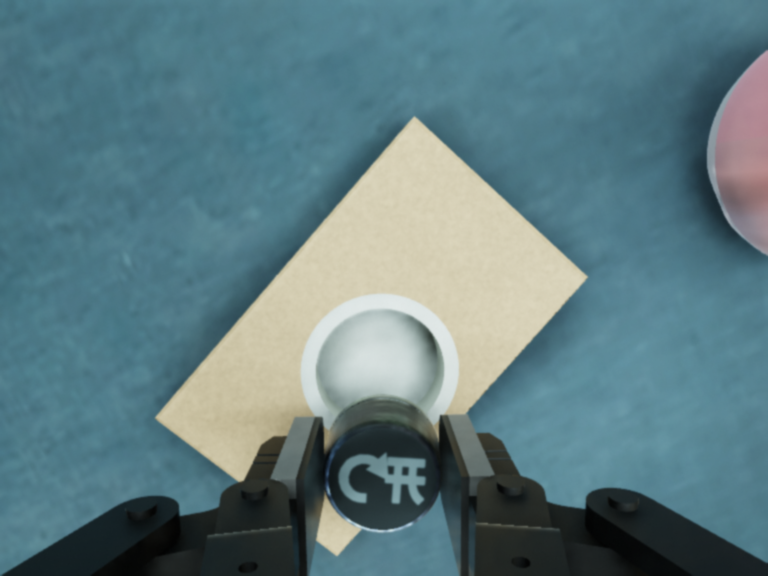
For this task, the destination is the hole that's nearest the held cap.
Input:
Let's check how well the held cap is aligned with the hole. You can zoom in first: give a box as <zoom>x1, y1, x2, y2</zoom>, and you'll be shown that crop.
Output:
<zoom>200, 180, 580, 560</zoom>
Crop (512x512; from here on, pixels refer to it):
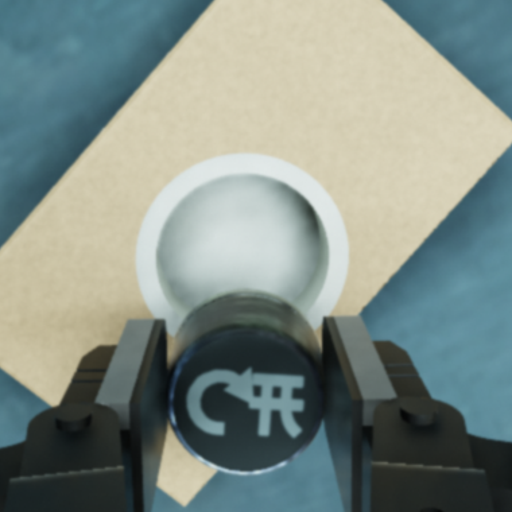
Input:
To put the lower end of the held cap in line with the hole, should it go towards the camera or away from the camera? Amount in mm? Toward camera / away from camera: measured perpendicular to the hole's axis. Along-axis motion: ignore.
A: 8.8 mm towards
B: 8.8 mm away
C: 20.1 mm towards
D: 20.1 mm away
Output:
C
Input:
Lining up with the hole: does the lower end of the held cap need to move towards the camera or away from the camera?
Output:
towards
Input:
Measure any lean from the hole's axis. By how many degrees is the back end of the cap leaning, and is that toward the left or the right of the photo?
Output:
4.5°, toward the left.
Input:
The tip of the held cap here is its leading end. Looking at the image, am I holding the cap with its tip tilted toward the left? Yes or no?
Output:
No
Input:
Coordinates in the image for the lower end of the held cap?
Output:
(245, 360)
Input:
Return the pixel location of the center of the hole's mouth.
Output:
(243, 258)
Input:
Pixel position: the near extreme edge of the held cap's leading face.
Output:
(230, 289)
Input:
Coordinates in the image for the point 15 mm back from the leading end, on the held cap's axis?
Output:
(245, 393)
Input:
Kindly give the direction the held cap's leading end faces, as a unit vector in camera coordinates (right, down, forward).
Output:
[0.00, -0.15, 0.99]
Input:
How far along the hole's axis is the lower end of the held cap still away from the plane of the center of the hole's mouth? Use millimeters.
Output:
2.9 mm
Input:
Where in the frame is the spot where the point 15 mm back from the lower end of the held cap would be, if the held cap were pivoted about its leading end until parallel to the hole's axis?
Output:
(251, 393)
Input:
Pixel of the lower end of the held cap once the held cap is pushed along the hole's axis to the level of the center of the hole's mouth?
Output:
(244, 355)
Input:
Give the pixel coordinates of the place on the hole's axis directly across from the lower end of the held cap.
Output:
(244, 262)
